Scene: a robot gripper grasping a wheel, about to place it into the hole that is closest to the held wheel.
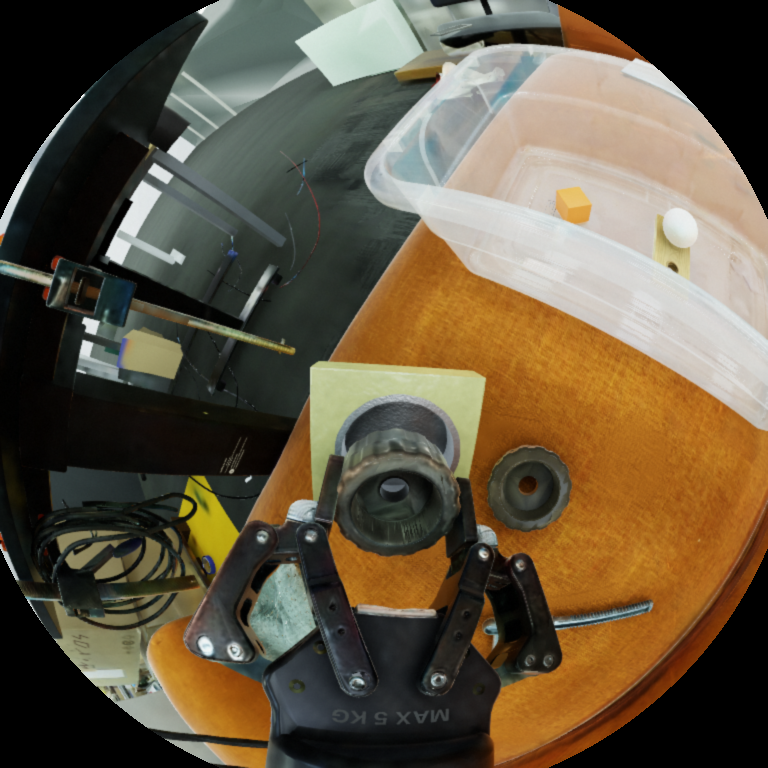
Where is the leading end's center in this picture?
(393, 480)
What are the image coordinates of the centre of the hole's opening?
(398, 455)
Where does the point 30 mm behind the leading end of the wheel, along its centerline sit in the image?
(397, 511)
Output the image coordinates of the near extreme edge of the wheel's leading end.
(387, 428)
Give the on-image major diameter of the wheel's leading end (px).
110 px
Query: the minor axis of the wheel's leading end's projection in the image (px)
95 px
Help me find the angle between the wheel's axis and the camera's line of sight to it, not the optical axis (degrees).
28 degrees
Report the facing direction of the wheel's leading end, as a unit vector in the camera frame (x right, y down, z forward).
[-0.03, -0.16, 0.99]
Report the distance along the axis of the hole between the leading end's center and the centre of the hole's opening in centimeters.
1.16 cm
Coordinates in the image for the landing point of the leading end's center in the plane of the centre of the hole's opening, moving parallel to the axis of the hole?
(392, 469)
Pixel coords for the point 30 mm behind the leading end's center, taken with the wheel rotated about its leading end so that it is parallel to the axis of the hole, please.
(395, 514)
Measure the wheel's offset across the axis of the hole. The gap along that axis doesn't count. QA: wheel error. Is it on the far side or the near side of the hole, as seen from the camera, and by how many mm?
Far side, 8.7 mm
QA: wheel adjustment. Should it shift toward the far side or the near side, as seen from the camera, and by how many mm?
Near side, 8.7 mm
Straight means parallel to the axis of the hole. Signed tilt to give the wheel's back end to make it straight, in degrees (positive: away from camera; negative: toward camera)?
+4°
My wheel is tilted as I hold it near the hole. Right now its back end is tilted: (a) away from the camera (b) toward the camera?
b
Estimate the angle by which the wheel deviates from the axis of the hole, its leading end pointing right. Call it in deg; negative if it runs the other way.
-1
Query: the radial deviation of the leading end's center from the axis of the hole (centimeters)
0.97 cm
